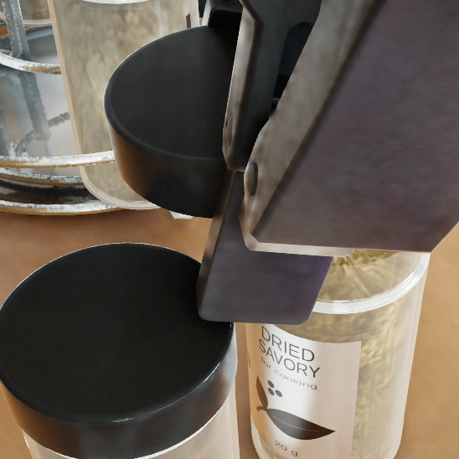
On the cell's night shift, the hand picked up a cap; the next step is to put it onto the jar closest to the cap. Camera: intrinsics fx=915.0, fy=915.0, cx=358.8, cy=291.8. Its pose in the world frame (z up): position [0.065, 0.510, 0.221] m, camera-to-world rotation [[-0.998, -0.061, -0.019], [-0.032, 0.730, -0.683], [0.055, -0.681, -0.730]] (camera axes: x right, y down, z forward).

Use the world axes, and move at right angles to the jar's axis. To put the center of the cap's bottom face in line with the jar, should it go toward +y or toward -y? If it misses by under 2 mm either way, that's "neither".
-y
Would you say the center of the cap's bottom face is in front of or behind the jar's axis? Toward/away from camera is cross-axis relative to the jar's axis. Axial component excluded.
in front
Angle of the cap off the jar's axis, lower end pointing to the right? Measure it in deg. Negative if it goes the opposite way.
3
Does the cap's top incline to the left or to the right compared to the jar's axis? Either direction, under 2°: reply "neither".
left
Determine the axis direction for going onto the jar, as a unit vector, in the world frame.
[0.00, 0.00, -1.00]
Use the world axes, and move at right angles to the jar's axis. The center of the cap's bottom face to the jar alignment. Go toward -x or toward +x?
-x
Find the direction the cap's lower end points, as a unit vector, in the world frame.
[-0.04, -0.01, -1.00]
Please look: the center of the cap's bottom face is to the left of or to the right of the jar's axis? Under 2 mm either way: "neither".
left
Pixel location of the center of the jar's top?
[336, 236]
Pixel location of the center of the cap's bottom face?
[232, 141]
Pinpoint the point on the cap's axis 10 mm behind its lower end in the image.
[227, 97]
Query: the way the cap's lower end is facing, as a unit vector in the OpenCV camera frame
[-0.01, 0.68, 0.73]
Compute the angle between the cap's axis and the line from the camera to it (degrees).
52
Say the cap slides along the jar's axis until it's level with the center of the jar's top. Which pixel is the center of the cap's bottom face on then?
[239, 263]
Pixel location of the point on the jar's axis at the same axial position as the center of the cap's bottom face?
[342, 116]
